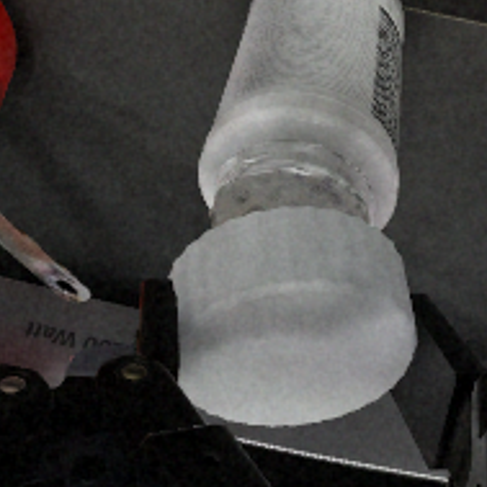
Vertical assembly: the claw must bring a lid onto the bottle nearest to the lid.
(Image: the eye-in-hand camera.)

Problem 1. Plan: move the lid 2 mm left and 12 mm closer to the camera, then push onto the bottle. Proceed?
Not yet. That move goes the wrong way. Tilt the lid's back end 14.1° left and 2.2° farther from the camera, pivoting on its leading end. Move the lid 2 mm left and 12 mm farther from the camera. Then guide it straight on.
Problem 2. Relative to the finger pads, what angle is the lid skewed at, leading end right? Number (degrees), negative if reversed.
-1.1
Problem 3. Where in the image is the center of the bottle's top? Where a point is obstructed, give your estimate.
(288, 228)
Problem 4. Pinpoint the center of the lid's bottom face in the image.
(285, 291)
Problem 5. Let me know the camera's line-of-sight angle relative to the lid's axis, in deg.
51.2
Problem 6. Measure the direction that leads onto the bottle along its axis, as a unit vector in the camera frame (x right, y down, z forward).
[0.25, -0.70, 0.67]
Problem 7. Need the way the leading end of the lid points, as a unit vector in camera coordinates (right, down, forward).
[0.01, -0.70, 0.72]
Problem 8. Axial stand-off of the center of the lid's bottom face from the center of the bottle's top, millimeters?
29 mm
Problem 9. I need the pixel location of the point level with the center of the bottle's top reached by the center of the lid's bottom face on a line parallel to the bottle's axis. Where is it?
(303, 197)
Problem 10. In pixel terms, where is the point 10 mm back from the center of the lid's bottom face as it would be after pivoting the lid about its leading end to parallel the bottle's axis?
(277, 328)
